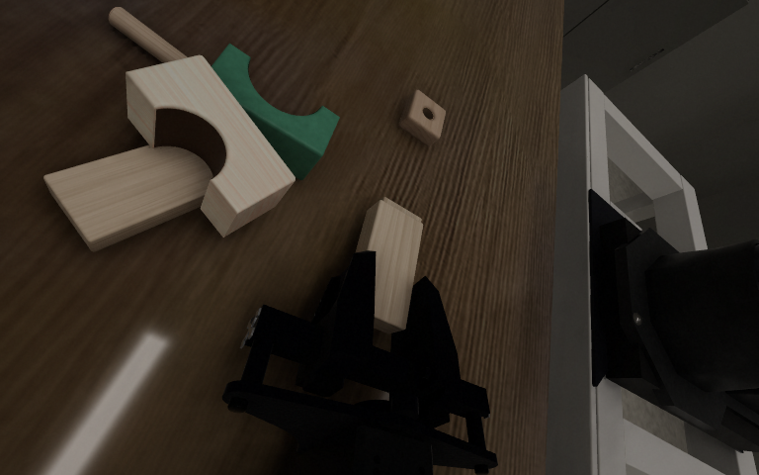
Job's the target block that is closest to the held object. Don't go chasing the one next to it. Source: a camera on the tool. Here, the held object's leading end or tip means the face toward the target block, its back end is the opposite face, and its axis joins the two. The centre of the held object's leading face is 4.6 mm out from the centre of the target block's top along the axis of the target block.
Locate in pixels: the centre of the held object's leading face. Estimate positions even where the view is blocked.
[376, 268]
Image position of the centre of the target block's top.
[393, 249]
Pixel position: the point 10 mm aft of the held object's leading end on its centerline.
[388, 262]
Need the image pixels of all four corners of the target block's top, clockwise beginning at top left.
[384, 194], [423, 218], [403, 310], [357, 288]
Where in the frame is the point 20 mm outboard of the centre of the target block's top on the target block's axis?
[416, 238]
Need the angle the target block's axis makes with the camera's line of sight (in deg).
38.7
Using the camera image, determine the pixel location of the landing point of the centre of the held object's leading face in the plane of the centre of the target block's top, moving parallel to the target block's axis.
[372, 271]
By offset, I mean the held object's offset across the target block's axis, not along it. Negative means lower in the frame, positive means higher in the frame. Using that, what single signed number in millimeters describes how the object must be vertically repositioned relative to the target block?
+5 mm
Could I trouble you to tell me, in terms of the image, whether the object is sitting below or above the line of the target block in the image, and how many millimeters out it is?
Below, 5 mm
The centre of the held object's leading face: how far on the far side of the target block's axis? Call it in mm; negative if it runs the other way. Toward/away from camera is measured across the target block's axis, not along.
-19
